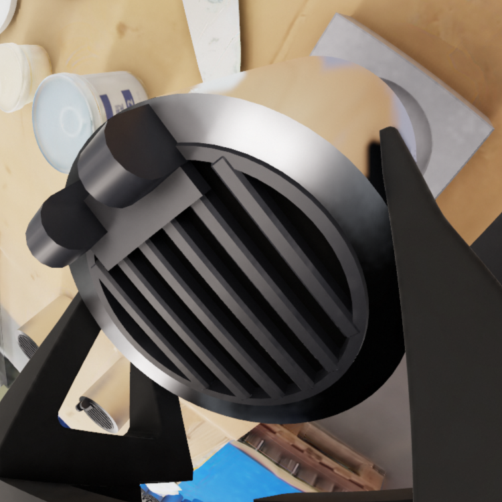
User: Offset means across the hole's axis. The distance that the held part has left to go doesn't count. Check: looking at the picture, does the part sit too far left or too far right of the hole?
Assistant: Too far left
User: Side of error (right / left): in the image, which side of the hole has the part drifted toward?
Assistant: Left
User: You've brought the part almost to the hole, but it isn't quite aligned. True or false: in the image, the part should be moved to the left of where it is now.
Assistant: False
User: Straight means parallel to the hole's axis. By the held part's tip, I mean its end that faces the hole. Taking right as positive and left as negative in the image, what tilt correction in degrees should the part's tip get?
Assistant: 5°
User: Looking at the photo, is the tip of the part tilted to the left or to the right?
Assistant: To the left.
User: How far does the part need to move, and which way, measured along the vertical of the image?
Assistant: 14.4 mm toward the bottom
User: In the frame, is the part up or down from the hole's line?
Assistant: It's up from the line in the frame.
